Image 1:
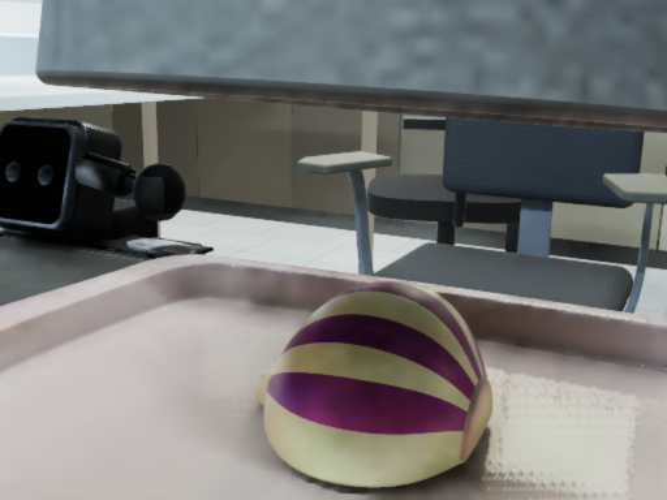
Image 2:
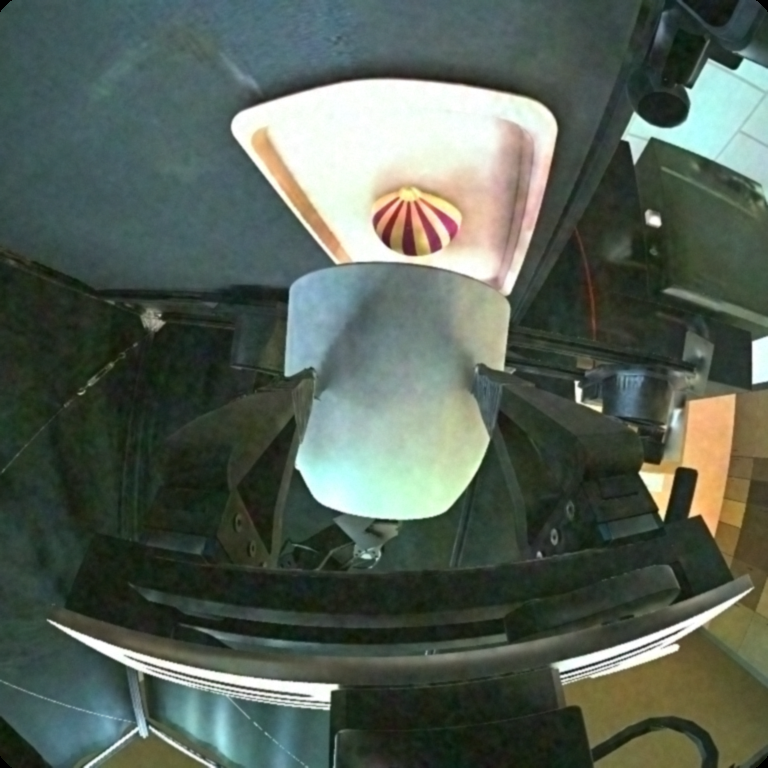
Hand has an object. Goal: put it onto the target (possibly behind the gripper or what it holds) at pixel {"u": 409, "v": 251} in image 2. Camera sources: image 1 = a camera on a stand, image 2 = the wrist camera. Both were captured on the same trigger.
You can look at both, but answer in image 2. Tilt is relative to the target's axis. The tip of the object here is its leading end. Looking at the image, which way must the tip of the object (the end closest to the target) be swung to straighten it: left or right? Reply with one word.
right
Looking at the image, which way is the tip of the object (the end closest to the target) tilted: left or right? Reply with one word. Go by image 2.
left
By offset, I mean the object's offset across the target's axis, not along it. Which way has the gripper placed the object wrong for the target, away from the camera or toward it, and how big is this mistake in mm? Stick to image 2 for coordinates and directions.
Toward the camera, 1.8 mm.
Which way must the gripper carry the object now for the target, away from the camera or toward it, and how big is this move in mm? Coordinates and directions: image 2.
Away from the camera, 1.8 mm.
